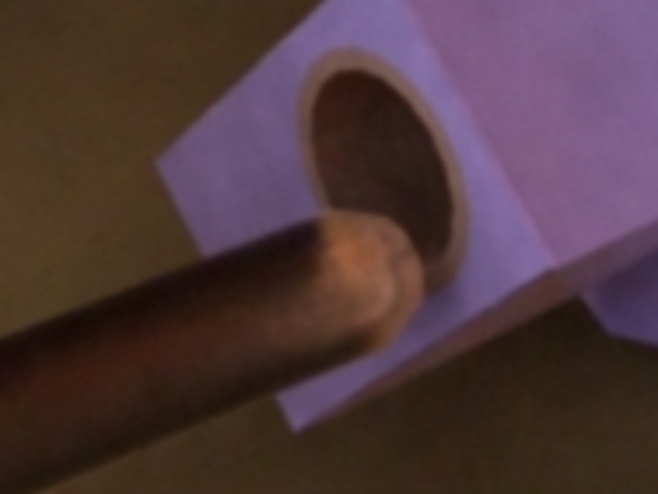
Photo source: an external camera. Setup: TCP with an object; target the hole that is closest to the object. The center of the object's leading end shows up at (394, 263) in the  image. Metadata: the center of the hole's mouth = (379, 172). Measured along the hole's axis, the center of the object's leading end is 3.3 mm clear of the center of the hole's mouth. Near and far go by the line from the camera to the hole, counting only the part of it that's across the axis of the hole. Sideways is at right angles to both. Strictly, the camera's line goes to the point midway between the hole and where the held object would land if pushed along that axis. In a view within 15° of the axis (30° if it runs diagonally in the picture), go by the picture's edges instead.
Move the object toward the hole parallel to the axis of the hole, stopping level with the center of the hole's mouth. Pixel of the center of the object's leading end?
(425, 248)
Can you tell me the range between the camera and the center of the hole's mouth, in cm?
20.5 cm
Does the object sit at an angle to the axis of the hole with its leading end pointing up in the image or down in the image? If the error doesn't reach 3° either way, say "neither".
neither
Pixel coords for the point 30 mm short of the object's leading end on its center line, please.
(64, 397)
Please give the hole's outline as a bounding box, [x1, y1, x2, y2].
[311, 68, 453, 274]
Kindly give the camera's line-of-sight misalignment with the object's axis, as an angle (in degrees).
61°
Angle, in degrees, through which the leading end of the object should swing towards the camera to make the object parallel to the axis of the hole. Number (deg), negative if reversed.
-4
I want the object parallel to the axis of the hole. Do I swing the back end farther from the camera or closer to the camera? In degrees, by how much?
closer, 4°
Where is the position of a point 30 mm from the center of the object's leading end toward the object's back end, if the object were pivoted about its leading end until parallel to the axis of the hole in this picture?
(82, 407)
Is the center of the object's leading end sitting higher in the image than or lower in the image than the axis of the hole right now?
lower
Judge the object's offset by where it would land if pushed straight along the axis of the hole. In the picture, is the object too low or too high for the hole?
It's too low in the picture.
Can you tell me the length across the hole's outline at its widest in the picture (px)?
218 px
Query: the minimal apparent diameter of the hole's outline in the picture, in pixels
121 px
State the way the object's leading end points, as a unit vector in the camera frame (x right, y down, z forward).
[0.86, -0.26, 0.44]
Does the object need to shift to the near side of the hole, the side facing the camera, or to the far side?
far
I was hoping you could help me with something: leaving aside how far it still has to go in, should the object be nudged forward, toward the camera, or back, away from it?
back
